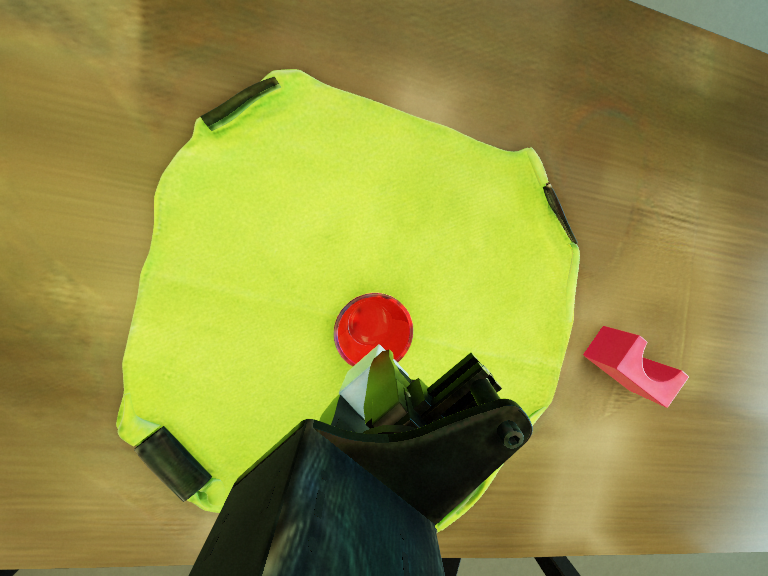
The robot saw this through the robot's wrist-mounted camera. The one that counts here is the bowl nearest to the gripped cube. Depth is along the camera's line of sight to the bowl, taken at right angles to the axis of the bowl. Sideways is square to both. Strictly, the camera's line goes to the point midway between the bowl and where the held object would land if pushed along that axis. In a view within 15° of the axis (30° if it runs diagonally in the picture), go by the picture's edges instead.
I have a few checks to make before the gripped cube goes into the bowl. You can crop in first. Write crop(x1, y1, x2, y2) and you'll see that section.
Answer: crop(270, 270, 480, 480)
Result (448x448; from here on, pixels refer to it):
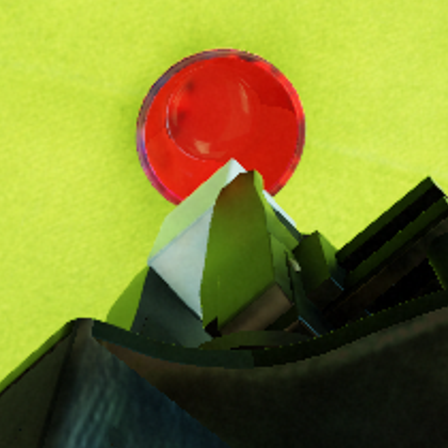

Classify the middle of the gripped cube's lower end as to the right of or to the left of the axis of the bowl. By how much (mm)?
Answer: 6.7 mm left

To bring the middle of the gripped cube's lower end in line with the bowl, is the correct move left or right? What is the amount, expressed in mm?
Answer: 6.7 mm right

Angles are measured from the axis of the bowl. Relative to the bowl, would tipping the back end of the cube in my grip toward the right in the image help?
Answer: Yes

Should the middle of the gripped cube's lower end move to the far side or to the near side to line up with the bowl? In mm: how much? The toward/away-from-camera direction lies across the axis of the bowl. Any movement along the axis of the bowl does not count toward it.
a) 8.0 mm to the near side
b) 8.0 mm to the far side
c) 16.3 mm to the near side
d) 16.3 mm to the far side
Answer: c

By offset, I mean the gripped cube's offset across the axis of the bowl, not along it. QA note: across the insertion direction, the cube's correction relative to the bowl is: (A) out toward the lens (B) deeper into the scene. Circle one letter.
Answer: A

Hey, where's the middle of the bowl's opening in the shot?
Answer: [222, 134]

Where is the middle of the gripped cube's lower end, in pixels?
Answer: [229, 219]

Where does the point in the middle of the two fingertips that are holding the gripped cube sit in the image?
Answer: [215, 252]

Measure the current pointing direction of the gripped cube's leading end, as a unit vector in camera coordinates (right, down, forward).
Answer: [0.06, -0.15, 0.99]

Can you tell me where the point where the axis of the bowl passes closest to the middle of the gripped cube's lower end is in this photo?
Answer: [231, 151]

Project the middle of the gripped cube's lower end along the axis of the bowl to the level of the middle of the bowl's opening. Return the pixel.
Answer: [221, 196]

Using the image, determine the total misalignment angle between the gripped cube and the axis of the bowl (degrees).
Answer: 13
